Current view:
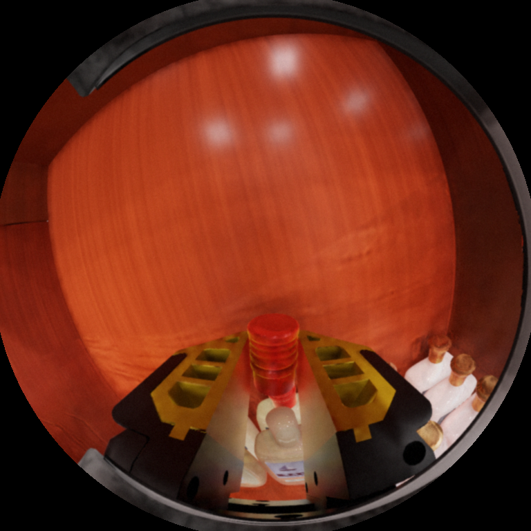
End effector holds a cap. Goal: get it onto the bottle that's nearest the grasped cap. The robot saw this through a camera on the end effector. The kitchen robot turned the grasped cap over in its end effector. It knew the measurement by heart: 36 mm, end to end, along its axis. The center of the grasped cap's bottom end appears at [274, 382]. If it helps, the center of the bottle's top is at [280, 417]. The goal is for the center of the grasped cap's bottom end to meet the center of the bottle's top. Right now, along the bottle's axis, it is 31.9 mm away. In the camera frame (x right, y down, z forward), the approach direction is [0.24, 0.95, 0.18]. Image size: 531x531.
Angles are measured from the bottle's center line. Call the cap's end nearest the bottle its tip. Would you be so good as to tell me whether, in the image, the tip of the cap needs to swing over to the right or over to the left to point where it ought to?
It needs to swing 12° over to the right.
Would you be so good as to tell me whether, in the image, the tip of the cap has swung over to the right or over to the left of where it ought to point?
It has swung 12° over to the left.
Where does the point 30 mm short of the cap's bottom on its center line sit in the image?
[273, 336]
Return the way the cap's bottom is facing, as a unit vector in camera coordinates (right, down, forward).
[0.04, 0.98, 0.18]
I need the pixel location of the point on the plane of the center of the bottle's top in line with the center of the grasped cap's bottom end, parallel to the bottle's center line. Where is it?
[285, 413]
